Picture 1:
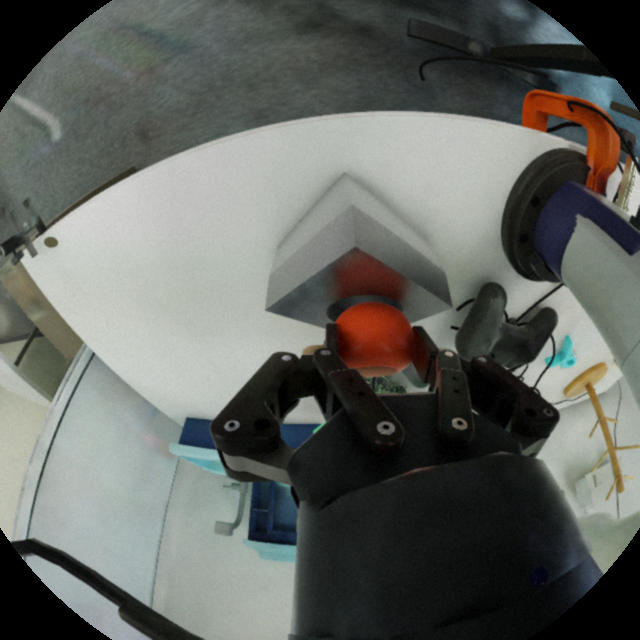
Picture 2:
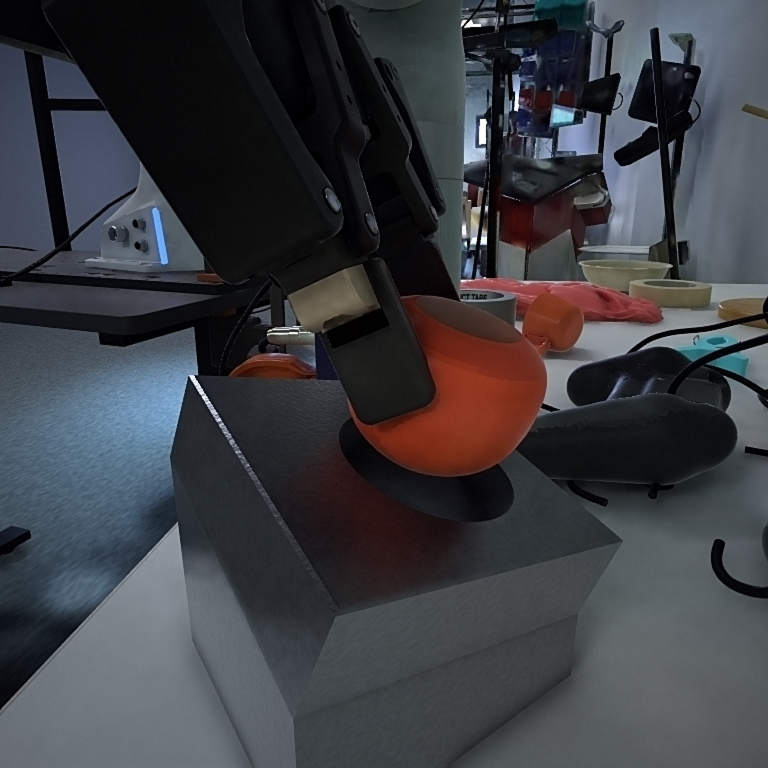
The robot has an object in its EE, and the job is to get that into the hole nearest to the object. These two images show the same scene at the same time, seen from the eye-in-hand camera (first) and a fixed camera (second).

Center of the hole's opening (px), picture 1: (364, 313)
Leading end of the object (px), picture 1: (371, 311)
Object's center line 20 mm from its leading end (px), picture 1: (372, 337)
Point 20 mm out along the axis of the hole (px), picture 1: (366, 339)
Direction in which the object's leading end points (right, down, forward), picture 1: [0.04, -0.91, 0.41]
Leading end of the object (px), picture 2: (416, 446)
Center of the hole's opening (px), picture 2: (427, 460)
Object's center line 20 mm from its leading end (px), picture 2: (438, 390)
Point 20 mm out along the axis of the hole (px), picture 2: (451, 403)
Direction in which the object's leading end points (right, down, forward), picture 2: [-0.30, 0.87, 0.39]
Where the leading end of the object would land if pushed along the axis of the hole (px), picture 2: (416, 448)
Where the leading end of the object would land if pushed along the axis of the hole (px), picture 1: (371, 310)
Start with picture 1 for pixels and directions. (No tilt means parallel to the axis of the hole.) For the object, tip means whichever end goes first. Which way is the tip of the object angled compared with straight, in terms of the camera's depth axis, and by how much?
Away from the camera, 2°
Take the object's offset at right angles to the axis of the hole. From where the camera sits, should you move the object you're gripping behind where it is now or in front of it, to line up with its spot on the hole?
Behind
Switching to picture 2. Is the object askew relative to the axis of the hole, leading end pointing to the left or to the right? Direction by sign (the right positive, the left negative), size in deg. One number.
1
